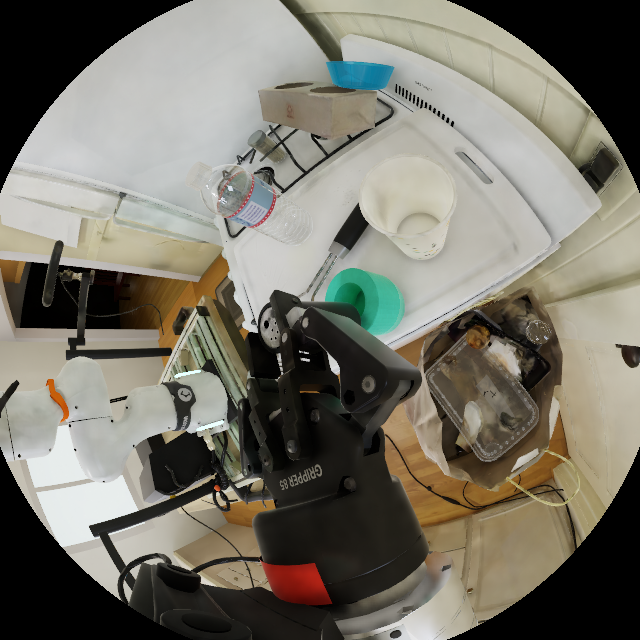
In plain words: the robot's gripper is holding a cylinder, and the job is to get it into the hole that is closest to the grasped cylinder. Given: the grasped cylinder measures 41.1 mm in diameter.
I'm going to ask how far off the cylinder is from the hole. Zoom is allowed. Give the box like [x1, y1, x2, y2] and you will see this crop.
[250, 250, 430, 430]
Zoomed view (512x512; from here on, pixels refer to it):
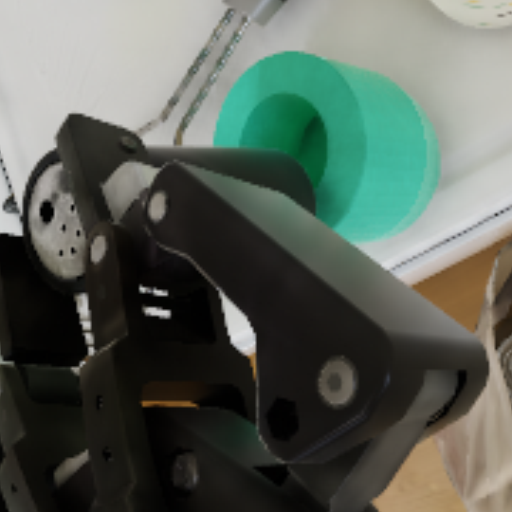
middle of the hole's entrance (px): (281, 150)
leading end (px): (268, 205)
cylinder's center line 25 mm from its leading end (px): (225, 208)
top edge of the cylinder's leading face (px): (269, 147)
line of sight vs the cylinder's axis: 34°
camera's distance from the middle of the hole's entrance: 24.4 cm
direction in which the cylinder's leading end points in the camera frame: [0.63, -0.04, 0.77]
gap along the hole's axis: 6.1 mm
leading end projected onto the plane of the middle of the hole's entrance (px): (279, 205)
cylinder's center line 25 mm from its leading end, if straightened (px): (218, 205)
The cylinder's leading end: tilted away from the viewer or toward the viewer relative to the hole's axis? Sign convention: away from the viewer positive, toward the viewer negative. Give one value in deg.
8
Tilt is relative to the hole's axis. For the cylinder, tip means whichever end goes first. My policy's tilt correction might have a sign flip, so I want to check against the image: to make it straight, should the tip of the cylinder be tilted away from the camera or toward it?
The tip should be tilted toward the camera.
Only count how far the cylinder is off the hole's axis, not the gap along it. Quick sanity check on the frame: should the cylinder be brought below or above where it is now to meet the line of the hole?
Above
